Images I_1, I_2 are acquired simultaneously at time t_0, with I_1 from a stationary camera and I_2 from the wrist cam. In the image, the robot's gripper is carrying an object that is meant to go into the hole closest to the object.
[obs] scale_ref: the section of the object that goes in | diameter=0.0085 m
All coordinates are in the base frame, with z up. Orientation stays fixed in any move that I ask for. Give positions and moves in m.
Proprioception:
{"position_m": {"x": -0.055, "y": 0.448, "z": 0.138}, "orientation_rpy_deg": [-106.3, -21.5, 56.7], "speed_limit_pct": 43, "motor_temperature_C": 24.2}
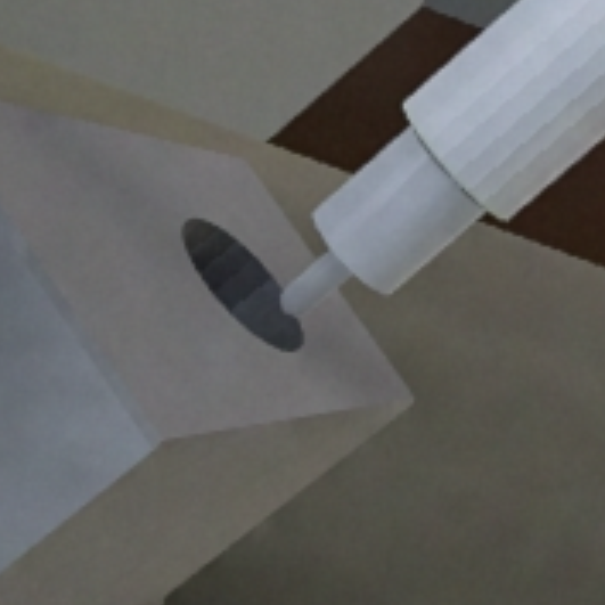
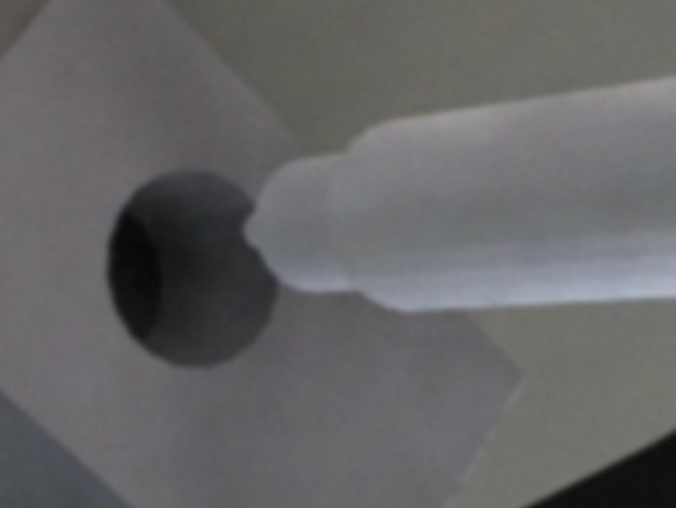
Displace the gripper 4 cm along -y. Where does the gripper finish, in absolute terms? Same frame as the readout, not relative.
{"x": -0.055, "y": 0.408, "z": 0.138}
